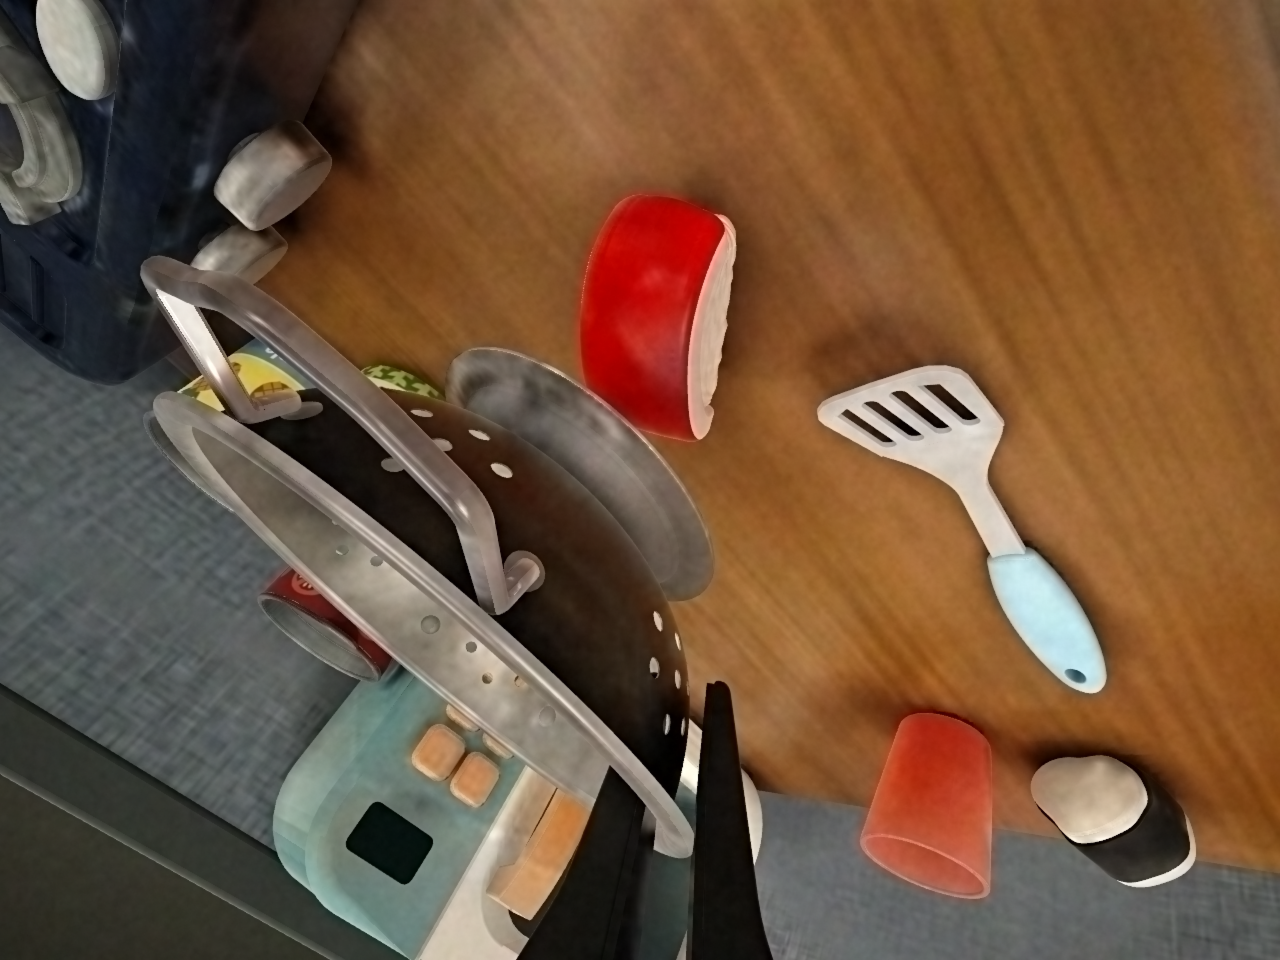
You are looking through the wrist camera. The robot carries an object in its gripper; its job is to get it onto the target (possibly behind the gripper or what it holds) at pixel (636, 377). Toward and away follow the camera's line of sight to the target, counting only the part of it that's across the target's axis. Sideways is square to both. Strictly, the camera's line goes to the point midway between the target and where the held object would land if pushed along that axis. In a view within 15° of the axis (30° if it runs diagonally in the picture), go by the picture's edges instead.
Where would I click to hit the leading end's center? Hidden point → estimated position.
(573, 484)
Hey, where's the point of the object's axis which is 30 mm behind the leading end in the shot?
(459, 611)
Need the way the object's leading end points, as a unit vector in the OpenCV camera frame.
[0.57, -0.68, 0.47]
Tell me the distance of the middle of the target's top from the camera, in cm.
14.4 cm
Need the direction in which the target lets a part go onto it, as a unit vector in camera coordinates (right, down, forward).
[0.42, -0.68, 0.60]
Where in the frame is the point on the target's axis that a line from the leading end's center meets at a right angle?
(558, 484)
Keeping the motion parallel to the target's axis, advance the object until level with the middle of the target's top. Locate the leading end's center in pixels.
(651, 375)
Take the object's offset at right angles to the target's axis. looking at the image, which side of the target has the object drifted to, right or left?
right
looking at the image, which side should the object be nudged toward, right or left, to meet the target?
left
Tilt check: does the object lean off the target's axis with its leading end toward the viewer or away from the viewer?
toward
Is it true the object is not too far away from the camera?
Yes
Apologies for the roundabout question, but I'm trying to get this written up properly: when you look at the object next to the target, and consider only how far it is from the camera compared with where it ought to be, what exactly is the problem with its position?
It's too close to the camera
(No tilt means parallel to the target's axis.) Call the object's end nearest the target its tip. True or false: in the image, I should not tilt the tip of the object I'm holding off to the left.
False
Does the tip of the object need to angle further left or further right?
Further left
